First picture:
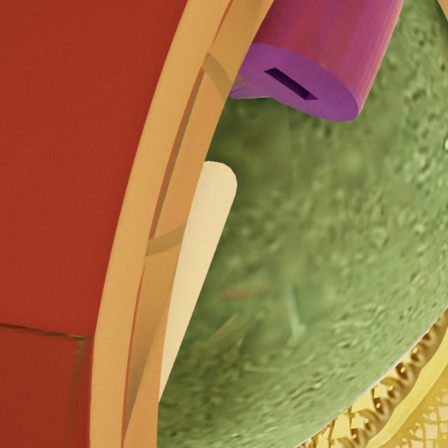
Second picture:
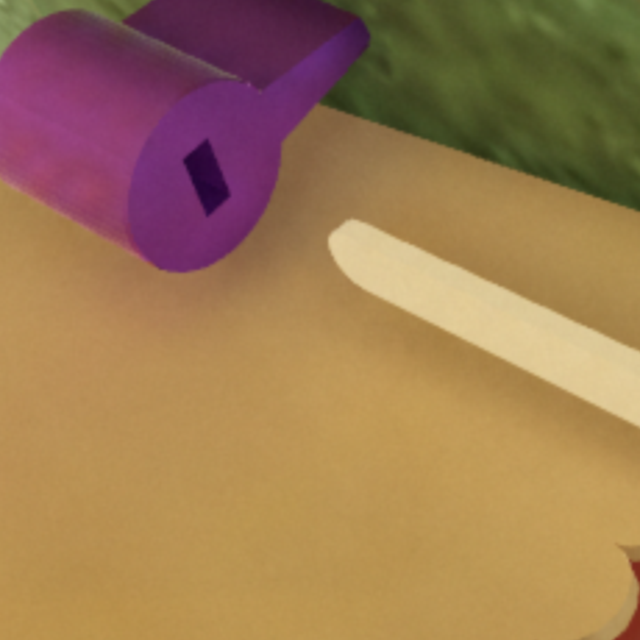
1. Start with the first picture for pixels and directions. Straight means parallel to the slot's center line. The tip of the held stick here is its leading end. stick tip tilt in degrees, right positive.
-7
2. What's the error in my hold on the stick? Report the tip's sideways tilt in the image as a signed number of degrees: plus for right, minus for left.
-7°
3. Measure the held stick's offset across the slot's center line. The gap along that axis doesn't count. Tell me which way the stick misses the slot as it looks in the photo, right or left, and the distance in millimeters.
Left, 4 millimeters
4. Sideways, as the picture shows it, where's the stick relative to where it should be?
Too far left
